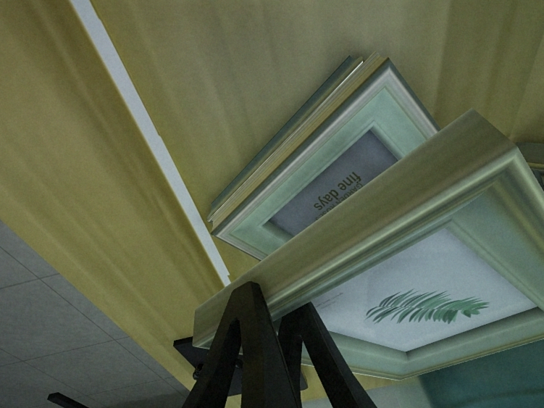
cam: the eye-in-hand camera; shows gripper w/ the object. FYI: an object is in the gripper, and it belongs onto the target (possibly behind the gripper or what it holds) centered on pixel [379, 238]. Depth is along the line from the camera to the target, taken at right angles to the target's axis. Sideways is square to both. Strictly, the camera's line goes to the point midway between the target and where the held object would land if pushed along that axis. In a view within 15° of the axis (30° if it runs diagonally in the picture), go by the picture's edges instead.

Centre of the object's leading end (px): (408, 296)
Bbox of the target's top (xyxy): [212, 62, 522, 322]
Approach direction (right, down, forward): [-0.09, -0.62, 0.78]
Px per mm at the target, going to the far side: 0.9
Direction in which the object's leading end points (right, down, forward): [-0.09, -0.73, 0.68]
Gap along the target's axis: 52 mm
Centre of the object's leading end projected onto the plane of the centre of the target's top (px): (374, 234)
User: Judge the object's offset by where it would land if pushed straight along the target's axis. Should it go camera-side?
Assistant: No.
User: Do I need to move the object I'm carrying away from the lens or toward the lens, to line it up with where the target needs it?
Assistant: I need to move it away from the lens.
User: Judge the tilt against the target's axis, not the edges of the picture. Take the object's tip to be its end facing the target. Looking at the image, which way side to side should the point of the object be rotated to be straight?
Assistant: Left
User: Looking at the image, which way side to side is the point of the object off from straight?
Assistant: Right
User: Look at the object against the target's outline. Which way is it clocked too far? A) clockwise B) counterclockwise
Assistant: B
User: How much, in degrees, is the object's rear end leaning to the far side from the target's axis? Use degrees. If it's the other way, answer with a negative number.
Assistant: +7
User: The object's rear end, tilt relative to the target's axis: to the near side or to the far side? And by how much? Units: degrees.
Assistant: 7° to the far side
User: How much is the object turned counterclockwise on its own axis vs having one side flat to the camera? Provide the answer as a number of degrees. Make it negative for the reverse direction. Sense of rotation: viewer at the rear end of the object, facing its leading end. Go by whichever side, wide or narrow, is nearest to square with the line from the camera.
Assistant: +20
